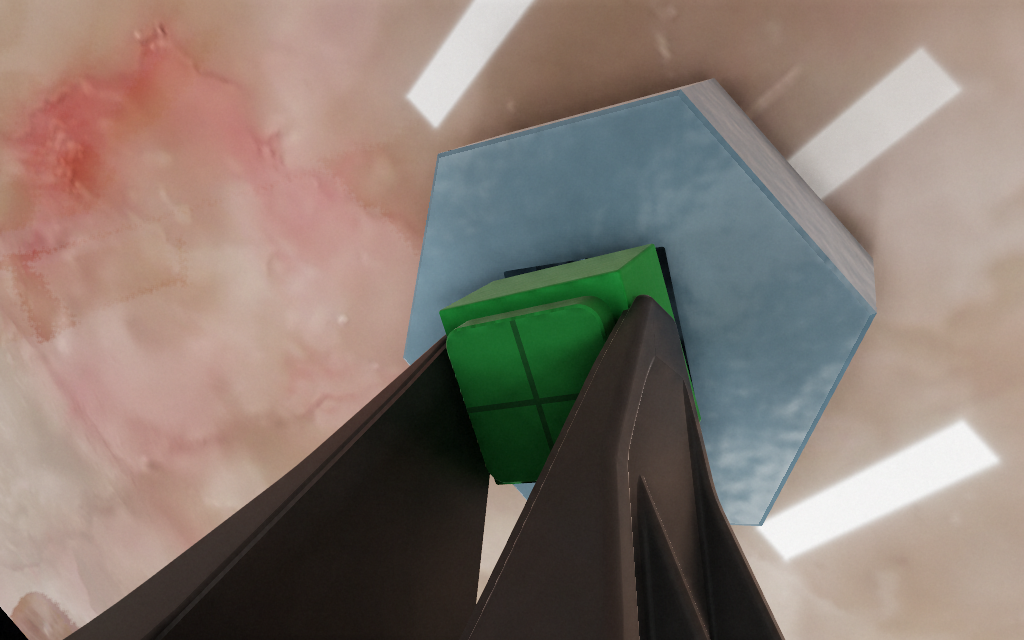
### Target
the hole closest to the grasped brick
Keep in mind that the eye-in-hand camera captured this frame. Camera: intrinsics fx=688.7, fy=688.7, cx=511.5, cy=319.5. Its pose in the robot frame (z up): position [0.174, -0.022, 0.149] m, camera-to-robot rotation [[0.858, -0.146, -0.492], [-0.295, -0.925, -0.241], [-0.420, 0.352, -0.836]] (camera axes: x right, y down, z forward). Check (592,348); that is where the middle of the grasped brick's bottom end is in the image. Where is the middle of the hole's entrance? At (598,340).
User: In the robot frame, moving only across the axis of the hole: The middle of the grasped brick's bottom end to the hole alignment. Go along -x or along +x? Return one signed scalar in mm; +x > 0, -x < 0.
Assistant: -2.8
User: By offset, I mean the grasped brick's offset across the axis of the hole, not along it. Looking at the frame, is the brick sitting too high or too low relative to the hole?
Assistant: Too high
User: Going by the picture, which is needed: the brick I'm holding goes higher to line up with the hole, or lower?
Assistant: lower
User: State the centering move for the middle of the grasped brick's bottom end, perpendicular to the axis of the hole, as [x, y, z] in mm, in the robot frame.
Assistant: [-2.8, -2.1, 0.0]
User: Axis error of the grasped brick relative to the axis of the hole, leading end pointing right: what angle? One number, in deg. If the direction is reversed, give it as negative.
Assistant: 1
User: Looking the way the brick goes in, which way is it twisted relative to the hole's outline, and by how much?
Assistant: Counterclockwise, 4°
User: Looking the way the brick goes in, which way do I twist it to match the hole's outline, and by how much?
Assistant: Clockwise, 4°
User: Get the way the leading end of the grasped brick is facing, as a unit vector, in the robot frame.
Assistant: [0.00, -0.06, -1.00]
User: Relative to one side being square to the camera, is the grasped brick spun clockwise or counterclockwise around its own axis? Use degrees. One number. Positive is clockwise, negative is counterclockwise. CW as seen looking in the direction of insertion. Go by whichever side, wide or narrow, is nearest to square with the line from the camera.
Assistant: 32
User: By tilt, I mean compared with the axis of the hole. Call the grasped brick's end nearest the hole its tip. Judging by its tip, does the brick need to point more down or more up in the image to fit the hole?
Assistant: up
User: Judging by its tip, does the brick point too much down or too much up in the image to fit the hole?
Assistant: down
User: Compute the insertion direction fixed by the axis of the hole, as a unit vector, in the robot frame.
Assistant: [0.00, 0.00, -1.00]
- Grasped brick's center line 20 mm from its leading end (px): (548,391)
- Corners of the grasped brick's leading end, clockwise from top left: (491,281), (654,242), (702,420), (540,436)
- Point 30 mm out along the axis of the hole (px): (538,412)
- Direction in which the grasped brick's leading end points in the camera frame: [0.44, -0.30, 0.85]
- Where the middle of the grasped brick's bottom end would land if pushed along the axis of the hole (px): (608,328)
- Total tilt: 3°
